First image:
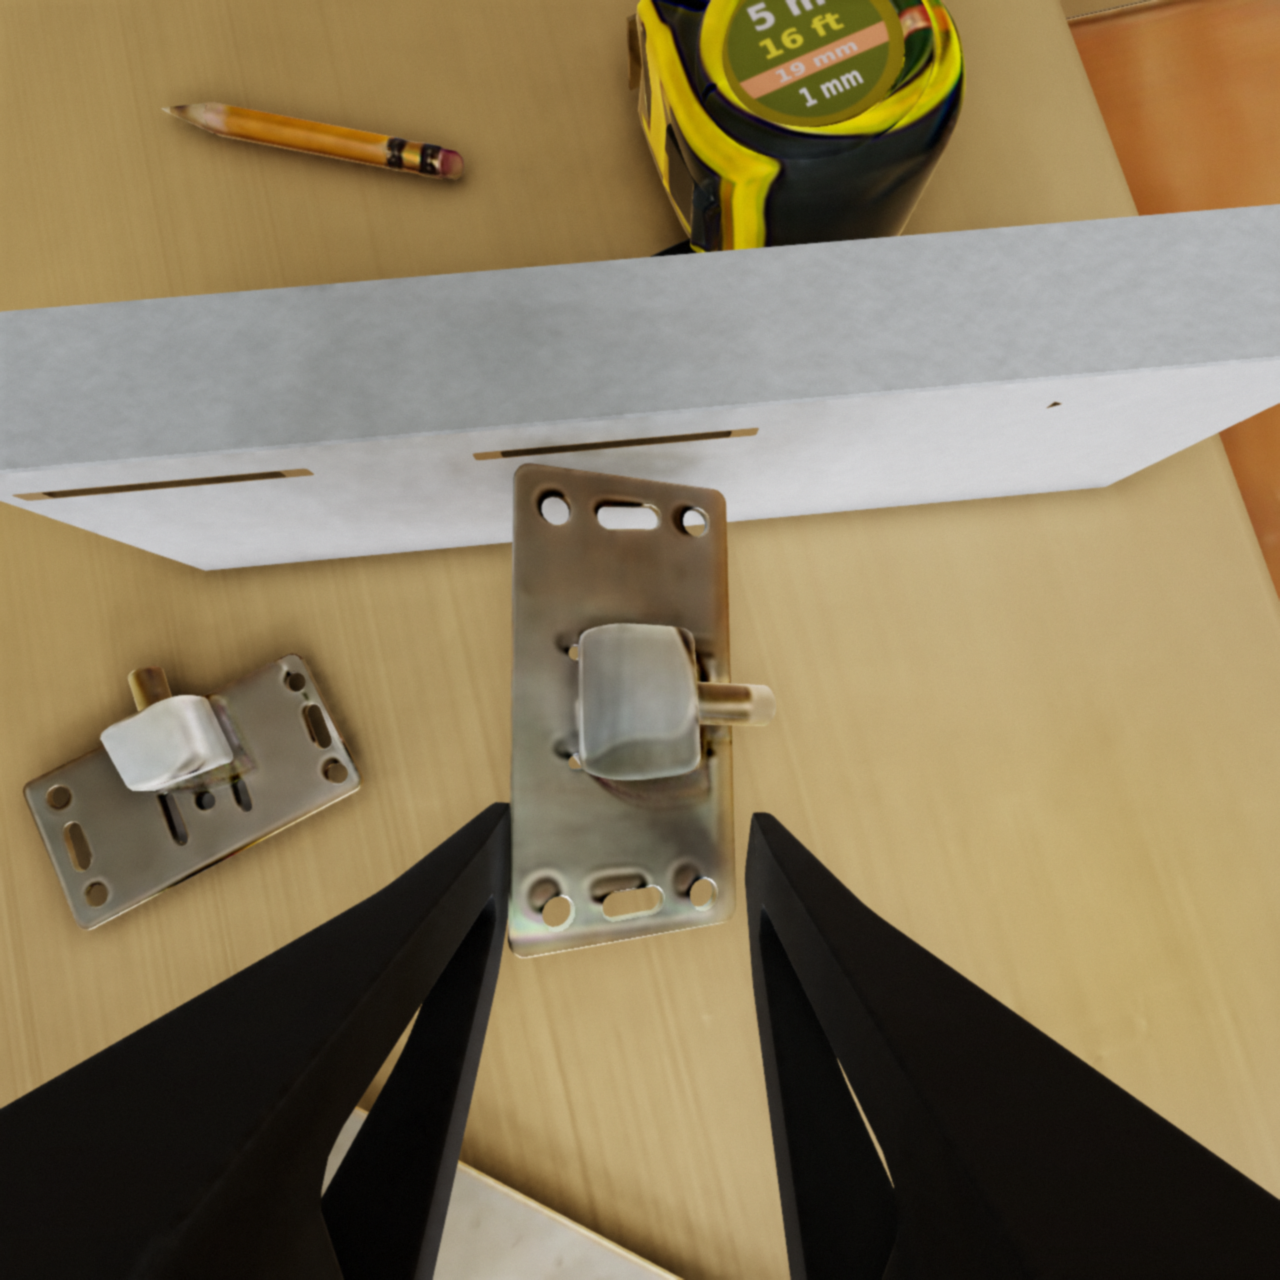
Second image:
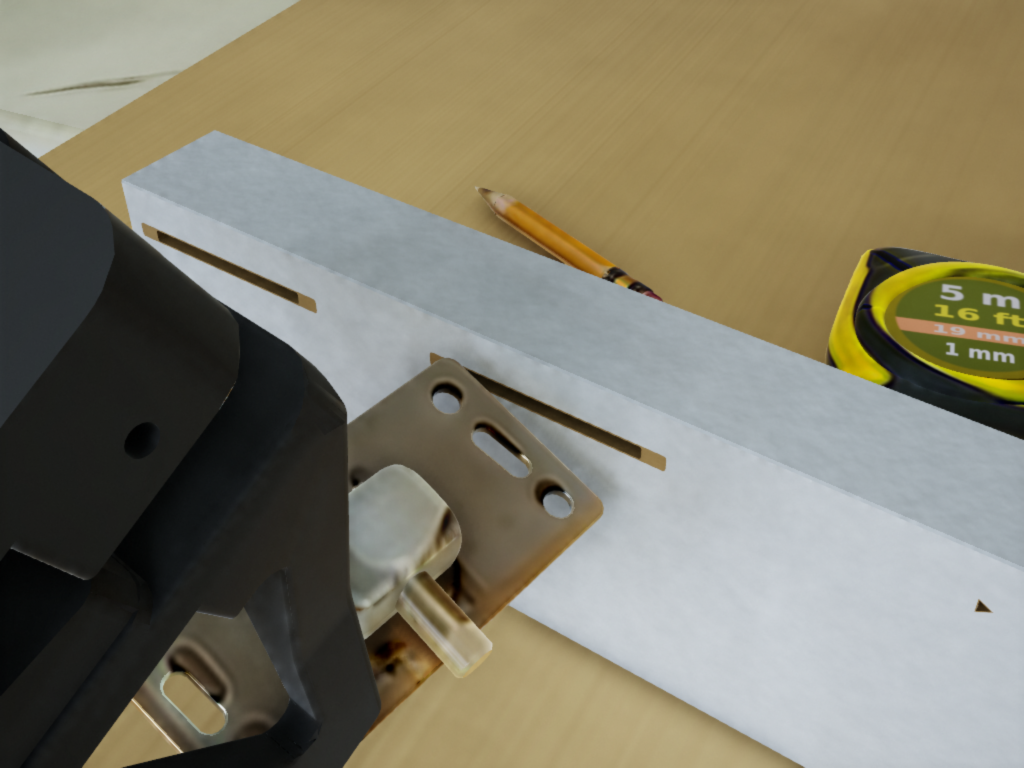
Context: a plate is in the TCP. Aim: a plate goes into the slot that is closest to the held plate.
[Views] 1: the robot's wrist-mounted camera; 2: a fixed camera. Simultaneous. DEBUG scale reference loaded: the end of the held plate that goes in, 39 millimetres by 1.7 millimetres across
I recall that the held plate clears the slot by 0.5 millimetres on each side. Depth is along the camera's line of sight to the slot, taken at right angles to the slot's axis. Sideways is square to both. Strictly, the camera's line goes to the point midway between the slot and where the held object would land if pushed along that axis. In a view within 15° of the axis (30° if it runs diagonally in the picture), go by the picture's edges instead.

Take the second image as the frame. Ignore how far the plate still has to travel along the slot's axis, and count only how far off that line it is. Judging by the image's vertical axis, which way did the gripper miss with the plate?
Down

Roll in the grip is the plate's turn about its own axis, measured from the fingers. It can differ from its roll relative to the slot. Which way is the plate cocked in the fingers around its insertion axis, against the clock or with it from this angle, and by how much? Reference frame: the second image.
With the clock, 23°

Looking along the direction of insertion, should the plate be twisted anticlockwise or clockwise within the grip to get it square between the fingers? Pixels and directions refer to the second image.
anticlockwise

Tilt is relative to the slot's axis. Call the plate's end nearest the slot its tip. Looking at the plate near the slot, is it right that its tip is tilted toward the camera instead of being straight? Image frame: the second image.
Yes

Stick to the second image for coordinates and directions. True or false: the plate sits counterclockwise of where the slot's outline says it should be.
False.

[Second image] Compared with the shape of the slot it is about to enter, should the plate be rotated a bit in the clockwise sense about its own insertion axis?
No

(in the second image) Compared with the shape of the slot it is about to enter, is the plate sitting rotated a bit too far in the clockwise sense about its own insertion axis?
Yes

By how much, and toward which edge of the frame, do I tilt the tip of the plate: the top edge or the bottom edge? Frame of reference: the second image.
3° toward the top edge

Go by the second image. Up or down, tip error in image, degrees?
Down 3°

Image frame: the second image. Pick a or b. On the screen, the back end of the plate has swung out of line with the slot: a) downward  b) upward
b
